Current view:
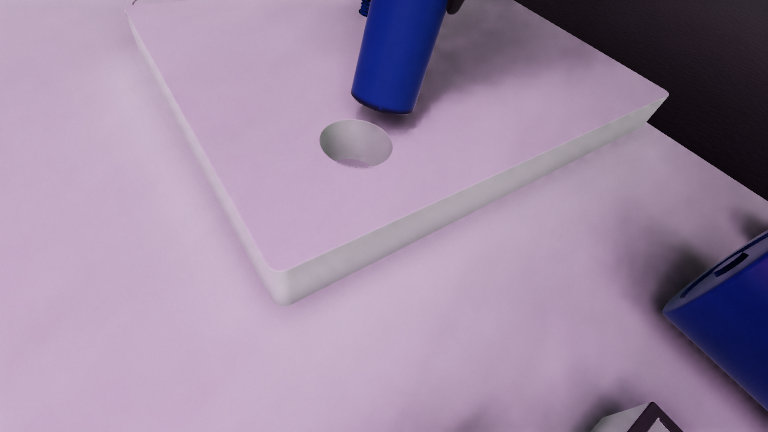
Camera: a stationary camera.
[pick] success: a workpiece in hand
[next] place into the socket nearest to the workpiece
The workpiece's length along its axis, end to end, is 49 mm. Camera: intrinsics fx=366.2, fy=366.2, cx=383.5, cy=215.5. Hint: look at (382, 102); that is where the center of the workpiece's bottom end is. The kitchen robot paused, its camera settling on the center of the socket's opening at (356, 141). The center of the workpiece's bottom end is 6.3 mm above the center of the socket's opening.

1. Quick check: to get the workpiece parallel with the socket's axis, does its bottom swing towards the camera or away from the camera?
away
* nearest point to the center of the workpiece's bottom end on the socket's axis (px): (359, 119)
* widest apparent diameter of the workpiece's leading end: 65 px
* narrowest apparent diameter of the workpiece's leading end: 20 px
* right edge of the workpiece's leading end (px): (413, 111)
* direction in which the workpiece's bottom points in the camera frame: [-0.27, 0.79, 0.55]
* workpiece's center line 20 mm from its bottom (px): (407, 10)

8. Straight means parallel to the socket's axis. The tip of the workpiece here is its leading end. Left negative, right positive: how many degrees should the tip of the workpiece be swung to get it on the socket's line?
6°

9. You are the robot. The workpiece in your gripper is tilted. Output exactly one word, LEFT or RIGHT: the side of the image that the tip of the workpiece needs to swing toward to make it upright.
RIGHT

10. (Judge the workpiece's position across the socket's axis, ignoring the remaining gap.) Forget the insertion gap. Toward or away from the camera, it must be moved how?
Toward the camera
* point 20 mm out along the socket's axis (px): (367, 61)
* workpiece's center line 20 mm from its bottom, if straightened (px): (397, 15)
